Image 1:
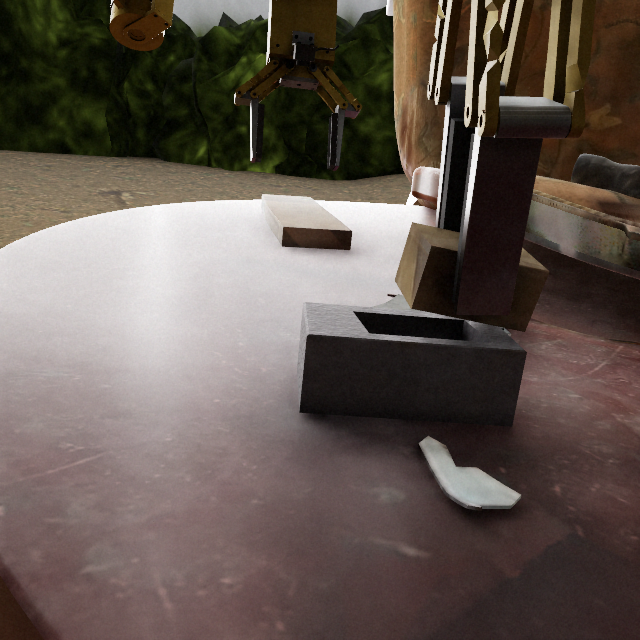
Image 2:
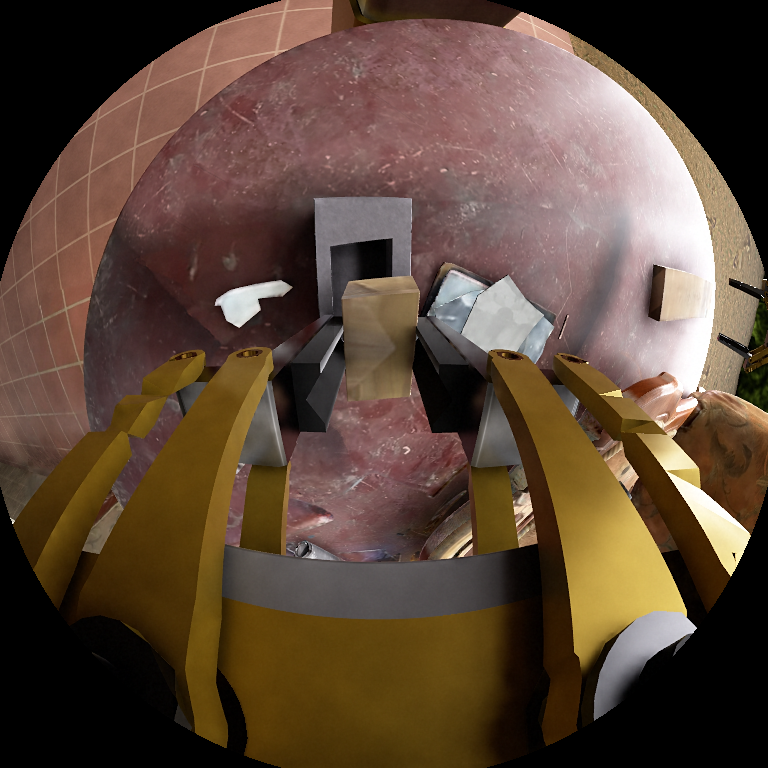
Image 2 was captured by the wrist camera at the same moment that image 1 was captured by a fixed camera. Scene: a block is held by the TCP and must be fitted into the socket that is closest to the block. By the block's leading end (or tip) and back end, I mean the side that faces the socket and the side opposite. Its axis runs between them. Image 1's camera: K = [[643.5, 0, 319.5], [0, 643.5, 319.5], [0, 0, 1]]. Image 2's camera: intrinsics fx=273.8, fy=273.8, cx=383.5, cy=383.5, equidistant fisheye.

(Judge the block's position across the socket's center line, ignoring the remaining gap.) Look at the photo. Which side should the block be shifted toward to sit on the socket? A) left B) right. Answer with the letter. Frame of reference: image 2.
A
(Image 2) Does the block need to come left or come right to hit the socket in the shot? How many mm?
Left, 7.4 mm
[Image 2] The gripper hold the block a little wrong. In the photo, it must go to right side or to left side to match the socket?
Left side
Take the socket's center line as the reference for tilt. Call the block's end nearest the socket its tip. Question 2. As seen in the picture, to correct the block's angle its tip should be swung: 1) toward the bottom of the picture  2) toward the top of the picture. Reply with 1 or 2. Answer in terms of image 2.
1
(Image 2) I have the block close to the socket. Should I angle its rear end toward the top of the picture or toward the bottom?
Top
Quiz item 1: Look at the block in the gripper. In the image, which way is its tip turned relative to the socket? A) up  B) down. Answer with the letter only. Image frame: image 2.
A
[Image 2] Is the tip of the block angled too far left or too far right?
Too far right
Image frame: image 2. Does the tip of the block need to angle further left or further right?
Further left
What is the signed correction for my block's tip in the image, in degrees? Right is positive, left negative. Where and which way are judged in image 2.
-9°
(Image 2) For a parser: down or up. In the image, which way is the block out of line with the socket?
down
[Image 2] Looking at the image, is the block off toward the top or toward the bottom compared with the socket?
It's off toward the bottom of the image.
